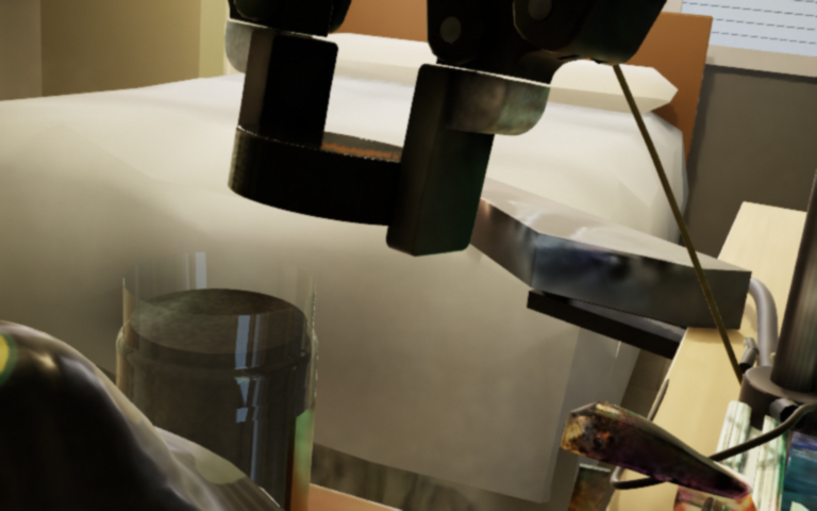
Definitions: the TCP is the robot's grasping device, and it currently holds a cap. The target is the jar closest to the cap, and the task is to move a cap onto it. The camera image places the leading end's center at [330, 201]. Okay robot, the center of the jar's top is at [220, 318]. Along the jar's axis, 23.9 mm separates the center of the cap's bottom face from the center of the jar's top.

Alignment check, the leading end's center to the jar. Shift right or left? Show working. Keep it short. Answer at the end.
Leading end at [330, 201], jar at [220, 318]
Gap along the axis ≈ 23.9 mm
Pushed straight on, it lands at [323, 303]
Its miss has a component of 101.7 px right
Scale that way ≈ 4.62 px/mm
Offset = 101.7 / 4.62 = 22.0 mm
Final answer: left
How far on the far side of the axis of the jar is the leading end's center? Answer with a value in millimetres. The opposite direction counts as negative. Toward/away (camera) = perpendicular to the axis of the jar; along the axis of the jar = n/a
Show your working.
Leading end at [330, 201], jar at [220, 318]
Gap along the axis ≈ 23.9 mm
Pushed straight on, it lands at [323, 303]
Its miss has a component of 19.1 px away from the camera
Scale that way ≈ 1.66 px/mm
Offset = 19.1 / 1.66 = 11.5 mm
Final answer: 11.5
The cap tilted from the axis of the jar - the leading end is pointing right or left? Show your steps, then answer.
Leading end at [330, 201]
10 mm back along its center line: [337, 156]
If it were straight, that would be at [333, 156]
The difference has a component of 4.5 px right
At about 4.65 px/mm, that's 4.5 / 4.65 = 1.0 mm
Its tail end leans asin(1.0 / 10) = 6° that way, so its leading end points left
Final answer: left
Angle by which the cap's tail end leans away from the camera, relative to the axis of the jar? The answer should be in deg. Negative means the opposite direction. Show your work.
If it were straight, the cap would be seen about 76° from end-on
It's seen about 81° from end-on
Its tail end leans 81 - 76 = 5° away from the camera, so its leading end points towards the camera
Final answer: 5
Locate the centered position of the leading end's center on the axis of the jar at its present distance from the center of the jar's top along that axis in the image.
[224, 208]
